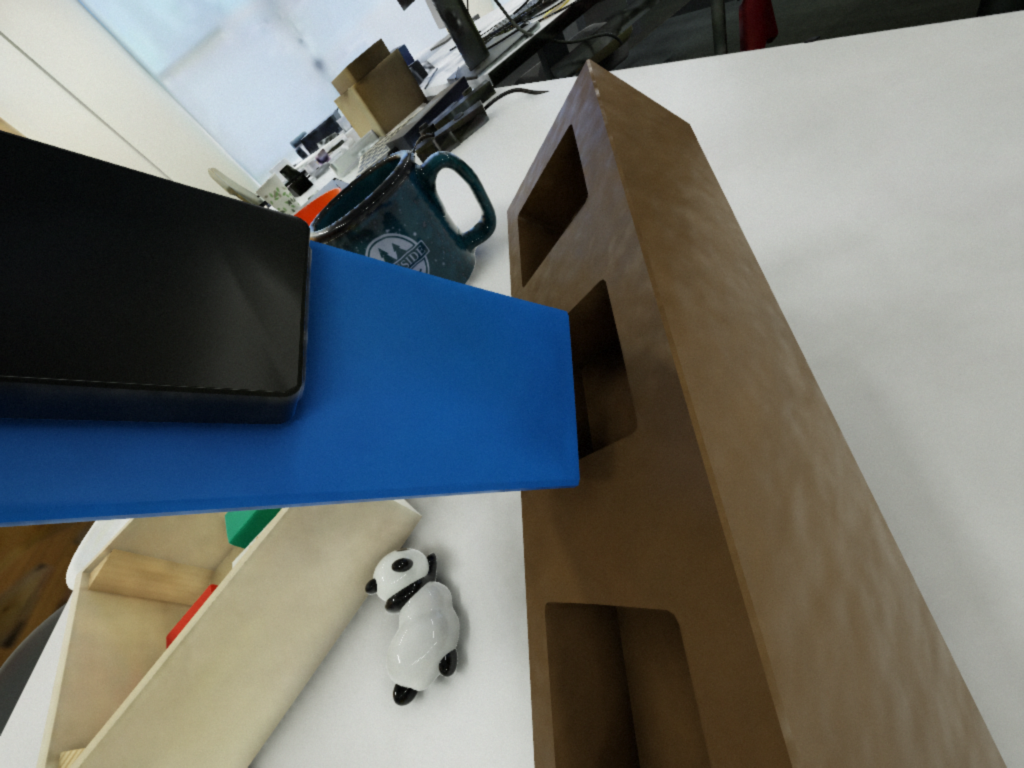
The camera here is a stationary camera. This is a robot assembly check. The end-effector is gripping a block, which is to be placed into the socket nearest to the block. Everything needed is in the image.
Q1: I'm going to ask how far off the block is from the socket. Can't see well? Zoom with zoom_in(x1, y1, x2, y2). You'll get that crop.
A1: zoom_in(240, 70, 840, 670)
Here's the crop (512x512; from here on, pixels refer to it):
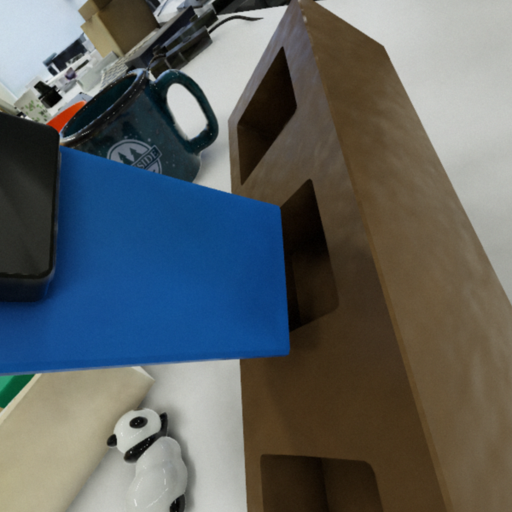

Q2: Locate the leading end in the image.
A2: [242, 286]

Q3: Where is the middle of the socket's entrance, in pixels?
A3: [280, 267]

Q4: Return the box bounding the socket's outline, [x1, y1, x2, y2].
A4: [245, 172, 340, 351]

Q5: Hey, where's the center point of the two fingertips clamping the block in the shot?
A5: [48, 269]

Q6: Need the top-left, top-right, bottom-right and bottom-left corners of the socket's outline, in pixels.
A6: [311, 172], [340, 307], [252, 351], [245, 244]

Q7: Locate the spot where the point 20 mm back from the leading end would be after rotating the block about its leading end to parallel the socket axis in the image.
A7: [155, 270]

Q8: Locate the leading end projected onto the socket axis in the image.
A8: [239, 258]

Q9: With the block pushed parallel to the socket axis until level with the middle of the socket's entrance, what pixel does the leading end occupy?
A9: [284, 293]

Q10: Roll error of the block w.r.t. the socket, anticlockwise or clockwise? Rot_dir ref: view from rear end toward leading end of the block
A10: Clockwise

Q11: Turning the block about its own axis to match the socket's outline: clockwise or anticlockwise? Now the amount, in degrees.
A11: Anticlockwise, 14°

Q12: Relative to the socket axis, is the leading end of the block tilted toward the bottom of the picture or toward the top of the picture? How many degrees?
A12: Up, 4°

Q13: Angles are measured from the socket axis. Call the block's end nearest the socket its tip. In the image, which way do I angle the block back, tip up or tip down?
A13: Tip down

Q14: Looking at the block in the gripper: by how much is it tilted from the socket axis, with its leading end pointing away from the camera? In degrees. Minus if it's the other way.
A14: 9

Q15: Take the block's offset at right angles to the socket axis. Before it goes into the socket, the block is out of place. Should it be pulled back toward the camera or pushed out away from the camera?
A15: Pushed out

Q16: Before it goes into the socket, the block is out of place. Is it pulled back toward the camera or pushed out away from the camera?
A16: Pulled back

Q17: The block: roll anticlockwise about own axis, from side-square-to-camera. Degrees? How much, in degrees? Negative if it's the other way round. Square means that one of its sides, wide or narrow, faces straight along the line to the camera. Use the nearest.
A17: 12
